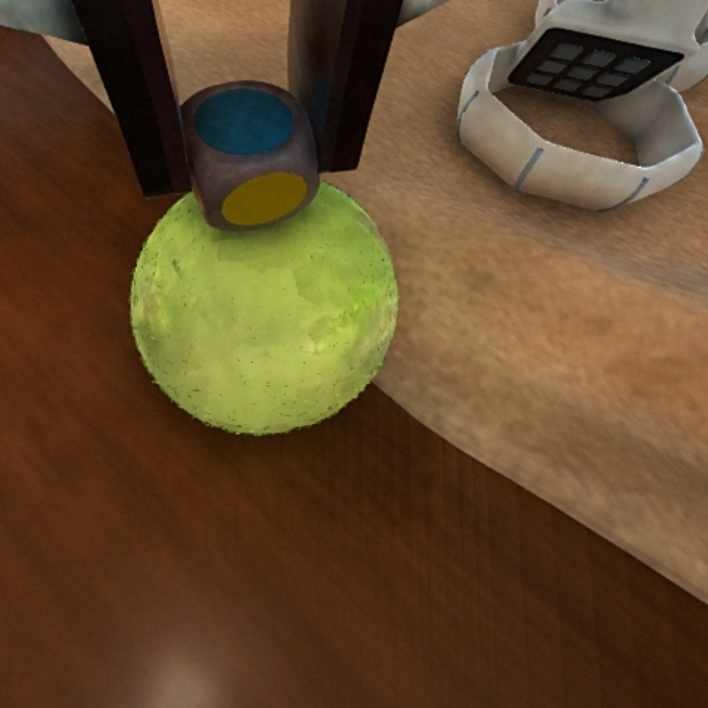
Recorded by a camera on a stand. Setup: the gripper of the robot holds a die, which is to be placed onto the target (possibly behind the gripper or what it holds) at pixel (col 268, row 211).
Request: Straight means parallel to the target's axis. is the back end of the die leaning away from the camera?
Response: no
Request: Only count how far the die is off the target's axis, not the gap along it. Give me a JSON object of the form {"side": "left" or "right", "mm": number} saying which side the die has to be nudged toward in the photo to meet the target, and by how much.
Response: {"side": "right", "mm": 3.8}
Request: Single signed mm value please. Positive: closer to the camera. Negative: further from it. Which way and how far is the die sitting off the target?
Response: -2.7
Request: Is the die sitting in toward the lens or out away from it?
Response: out
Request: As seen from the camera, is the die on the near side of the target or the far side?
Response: far
